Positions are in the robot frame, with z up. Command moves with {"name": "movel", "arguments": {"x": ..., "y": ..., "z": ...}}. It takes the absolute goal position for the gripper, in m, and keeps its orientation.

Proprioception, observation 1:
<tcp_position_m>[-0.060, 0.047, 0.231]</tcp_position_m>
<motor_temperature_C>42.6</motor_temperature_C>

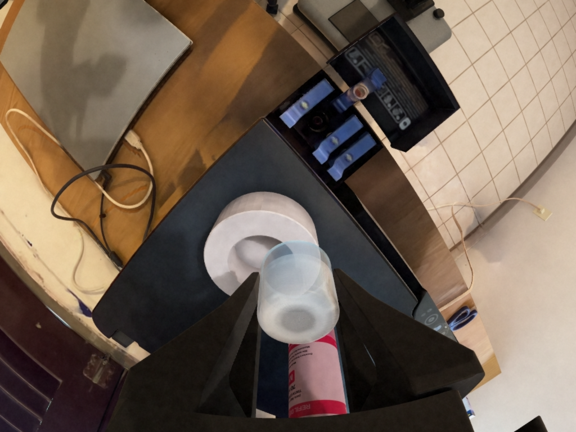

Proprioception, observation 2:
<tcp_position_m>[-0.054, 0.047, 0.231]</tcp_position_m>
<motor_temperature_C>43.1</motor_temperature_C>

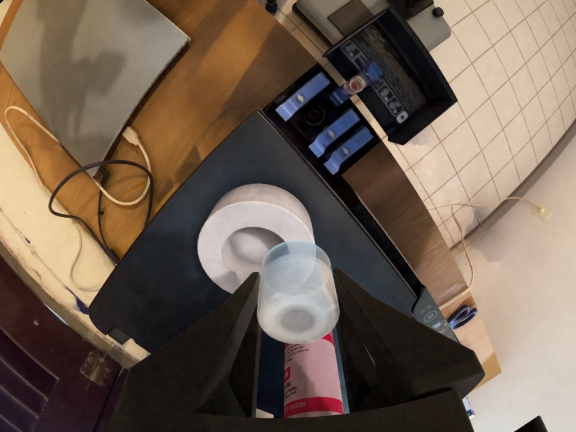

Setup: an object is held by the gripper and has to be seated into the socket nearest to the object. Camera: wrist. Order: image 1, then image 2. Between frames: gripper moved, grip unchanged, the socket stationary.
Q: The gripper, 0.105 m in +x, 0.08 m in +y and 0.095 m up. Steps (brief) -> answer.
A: Now at [-0.054, 0.047, 0.231]
Move by [0.105, 0.080, 0.095]
x: -0.054 + 0.105 = 0.051
y: 0.047 + 0.080 = 0.127
z: 0.231 + 0.095 = 0.326
So: {"name": "movel", "arguments": {"x": 0.051, "y": 0.127, "z": 0.326}}
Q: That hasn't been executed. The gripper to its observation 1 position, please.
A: {"name": "movel", "arguments": {"x": -0.060, "y": 0.047, "z": 0.231}}
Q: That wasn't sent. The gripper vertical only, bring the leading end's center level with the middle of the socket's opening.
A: {"name": "movel", "arguments": {"x": -0.054, "y": 0.047, "z": 0.217}}
